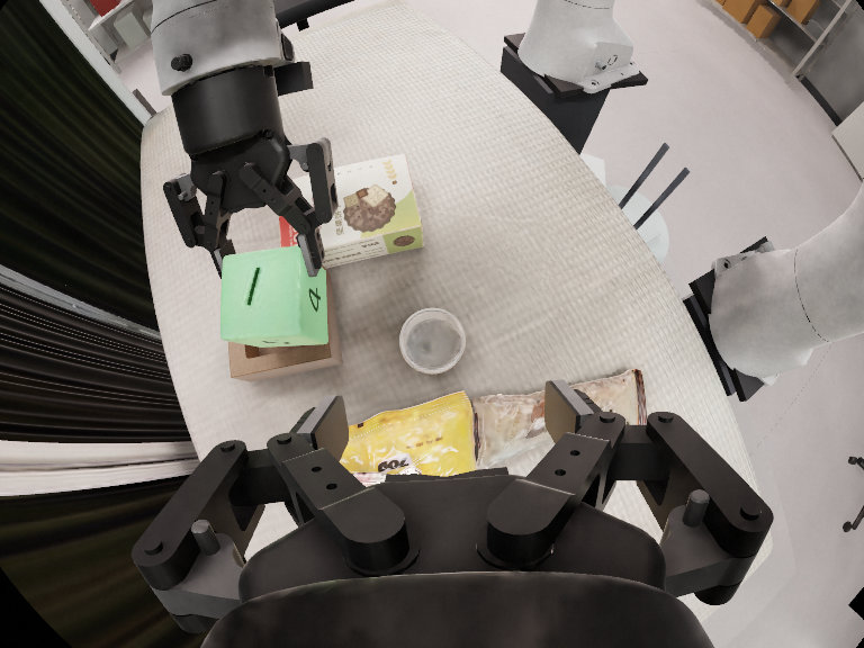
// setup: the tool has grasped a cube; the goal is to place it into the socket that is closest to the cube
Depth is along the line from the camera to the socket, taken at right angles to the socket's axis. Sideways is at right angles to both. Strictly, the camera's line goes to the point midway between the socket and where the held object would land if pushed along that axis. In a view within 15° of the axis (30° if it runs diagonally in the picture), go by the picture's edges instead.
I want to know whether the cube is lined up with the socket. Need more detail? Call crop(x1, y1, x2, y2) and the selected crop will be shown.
crop(230, 220, 430, 420)
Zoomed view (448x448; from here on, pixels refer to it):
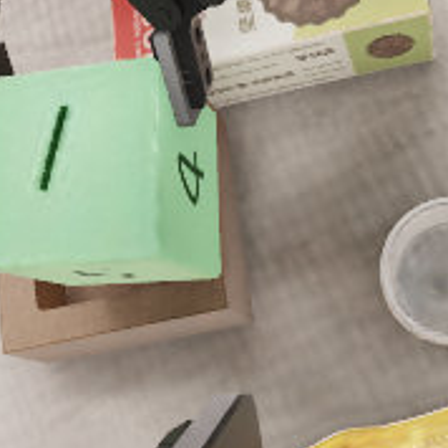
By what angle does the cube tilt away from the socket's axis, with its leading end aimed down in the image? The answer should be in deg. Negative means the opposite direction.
-5
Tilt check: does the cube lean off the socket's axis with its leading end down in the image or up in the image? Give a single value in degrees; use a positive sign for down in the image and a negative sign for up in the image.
-5
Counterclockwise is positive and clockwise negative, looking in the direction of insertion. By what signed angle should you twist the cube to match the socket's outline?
+9°
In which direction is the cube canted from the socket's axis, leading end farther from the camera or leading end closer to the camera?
Farther
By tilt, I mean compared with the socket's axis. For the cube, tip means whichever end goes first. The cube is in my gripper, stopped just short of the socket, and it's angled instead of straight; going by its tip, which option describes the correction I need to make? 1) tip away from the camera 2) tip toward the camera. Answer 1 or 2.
2
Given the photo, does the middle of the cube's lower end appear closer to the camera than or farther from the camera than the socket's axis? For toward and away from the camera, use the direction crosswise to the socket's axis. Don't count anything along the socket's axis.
Closer
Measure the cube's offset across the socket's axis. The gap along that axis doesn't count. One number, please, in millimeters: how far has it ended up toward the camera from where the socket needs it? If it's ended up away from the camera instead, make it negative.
+25.2 mm
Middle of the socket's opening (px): (96, 221)
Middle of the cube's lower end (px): (139, 199)
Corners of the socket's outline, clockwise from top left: (25, 167), (163, 130), (179, 281), (34, 313)
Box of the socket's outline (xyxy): [25, 130, 179, 313]
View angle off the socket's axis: 30°
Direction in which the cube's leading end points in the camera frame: [0.03, 0.14, 0.99]
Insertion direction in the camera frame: [0.03, 0.24, 0.97]
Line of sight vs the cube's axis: 26°
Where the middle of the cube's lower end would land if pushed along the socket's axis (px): (159, 213)
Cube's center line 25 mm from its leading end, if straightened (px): (115, 181)
